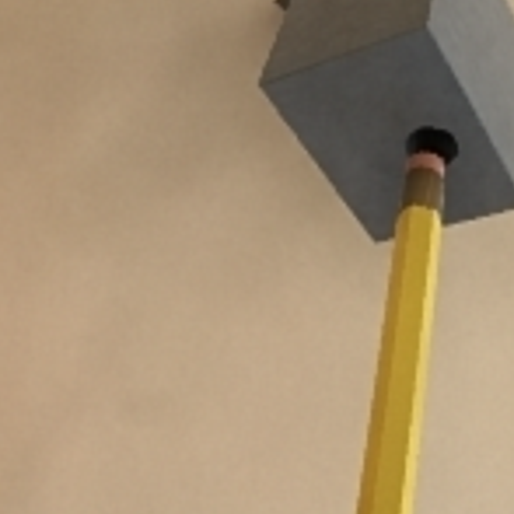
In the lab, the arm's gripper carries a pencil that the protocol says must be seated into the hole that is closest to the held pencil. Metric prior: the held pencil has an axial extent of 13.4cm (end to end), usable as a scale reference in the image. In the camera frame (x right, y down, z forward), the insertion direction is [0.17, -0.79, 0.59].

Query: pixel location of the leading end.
(425, 164)
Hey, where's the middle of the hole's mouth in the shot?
(431, 147)
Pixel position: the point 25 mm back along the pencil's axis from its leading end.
(414, 267)
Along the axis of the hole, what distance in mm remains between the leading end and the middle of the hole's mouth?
7 mm
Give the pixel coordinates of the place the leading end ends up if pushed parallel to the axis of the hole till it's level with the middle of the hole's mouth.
(429, 139)
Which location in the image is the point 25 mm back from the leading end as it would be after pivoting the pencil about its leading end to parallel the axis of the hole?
(409, 265)
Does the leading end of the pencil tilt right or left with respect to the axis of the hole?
left
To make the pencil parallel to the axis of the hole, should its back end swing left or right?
left
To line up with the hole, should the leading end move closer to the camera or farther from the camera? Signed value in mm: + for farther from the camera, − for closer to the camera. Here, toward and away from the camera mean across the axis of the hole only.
2
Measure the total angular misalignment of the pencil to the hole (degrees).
2
